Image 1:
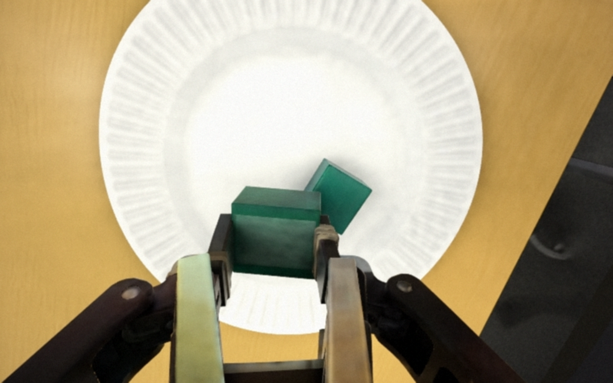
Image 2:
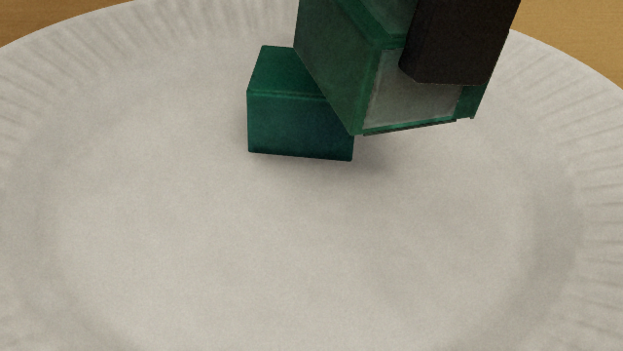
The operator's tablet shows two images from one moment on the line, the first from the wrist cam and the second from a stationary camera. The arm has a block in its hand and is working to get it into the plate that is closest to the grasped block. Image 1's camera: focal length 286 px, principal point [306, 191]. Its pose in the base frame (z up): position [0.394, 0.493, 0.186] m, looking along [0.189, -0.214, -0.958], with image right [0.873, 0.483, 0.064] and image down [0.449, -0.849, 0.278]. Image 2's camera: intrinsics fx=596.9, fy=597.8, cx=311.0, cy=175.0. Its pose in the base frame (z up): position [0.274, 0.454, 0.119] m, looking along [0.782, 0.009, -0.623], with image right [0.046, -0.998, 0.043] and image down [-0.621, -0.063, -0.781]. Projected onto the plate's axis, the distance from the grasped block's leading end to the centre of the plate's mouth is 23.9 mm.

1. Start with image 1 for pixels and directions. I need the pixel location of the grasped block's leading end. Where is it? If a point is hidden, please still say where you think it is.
[281, 219]

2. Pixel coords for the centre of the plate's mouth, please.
[291, 171]

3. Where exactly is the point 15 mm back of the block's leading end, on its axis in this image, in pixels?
[278, 231]

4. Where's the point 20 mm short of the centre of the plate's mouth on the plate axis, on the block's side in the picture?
[291, 178]

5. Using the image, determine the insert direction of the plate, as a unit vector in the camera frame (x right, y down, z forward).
[-0.06, -0.28, 0.96]

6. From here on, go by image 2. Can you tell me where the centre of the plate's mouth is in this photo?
[295, 160]

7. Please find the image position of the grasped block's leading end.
[379, 84]

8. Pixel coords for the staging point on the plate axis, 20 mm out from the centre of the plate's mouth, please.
[297, 102]

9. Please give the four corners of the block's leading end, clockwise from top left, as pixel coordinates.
[291, 49], [403, 39], [475, 121], [350, 141]

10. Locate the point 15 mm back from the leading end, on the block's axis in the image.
[392, 36]

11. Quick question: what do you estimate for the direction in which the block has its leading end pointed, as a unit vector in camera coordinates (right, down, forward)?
[-0.14, 0.72, 0.68]

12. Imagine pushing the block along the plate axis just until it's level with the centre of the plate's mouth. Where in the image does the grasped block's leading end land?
[370, 153]

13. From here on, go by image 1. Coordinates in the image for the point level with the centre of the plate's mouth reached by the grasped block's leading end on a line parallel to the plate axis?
[282, 205]

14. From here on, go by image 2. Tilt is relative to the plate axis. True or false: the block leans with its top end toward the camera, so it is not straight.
True

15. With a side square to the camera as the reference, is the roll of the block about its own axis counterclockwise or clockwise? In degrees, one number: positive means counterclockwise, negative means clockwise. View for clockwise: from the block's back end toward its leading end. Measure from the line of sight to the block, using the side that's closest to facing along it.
35

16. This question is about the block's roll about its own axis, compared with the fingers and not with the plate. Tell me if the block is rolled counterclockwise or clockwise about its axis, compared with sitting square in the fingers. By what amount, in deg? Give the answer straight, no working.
1° clockwise

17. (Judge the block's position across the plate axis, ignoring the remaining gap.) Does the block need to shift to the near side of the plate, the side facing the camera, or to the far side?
near

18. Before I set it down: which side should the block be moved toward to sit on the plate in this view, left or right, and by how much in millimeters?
Left, 22 millimeters

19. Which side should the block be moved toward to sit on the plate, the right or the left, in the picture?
left

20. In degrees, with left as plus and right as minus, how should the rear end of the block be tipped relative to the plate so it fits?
+6°

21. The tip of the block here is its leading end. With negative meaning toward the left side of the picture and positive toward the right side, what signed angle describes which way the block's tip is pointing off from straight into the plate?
-6°

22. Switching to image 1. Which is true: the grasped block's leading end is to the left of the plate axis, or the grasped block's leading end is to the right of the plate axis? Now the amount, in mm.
5 mm left

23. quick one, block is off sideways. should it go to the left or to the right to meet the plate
to the right

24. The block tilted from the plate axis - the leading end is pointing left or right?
Right

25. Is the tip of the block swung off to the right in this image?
Yes.
